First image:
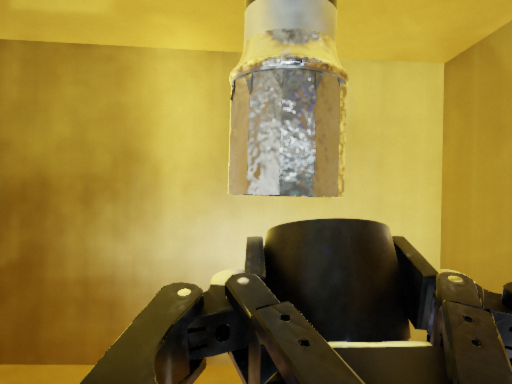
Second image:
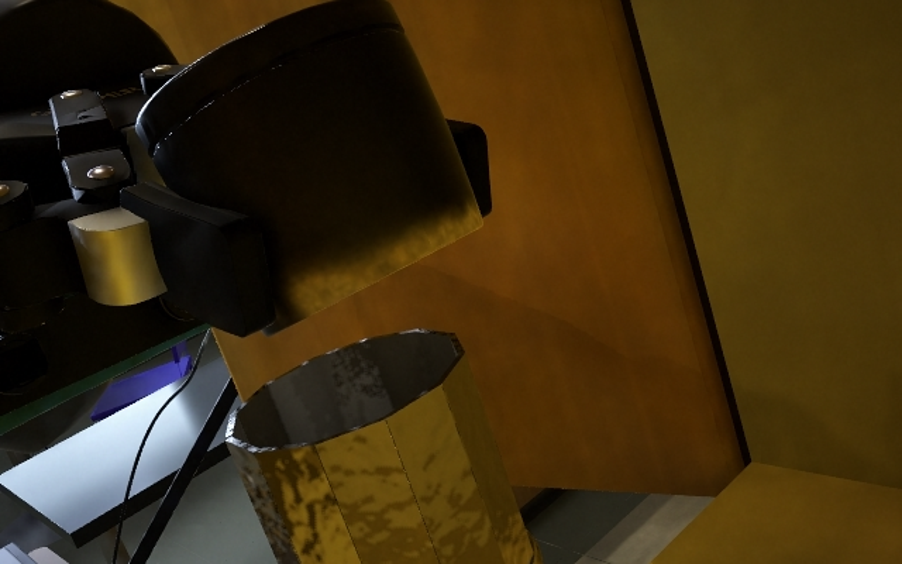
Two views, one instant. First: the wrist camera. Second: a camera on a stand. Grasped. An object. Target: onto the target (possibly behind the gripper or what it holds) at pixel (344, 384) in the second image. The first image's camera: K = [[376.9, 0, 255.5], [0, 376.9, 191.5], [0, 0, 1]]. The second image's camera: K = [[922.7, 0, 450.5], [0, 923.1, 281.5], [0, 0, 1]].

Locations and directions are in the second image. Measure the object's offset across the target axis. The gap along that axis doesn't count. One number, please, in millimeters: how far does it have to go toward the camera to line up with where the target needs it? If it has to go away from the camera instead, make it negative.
+12.5 mm

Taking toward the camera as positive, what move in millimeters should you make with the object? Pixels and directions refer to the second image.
12.5 mm

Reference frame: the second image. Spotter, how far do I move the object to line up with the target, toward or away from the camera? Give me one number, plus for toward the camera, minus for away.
+12.5 mm

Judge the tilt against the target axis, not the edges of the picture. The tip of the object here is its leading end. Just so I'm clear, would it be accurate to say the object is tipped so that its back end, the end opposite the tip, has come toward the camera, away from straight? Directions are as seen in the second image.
No

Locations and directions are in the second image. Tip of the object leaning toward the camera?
Yes

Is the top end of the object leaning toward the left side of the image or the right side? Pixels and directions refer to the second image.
Left side

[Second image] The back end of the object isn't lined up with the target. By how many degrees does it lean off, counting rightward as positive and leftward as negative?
-6°

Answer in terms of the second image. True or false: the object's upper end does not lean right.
true

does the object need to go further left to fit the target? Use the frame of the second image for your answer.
yes
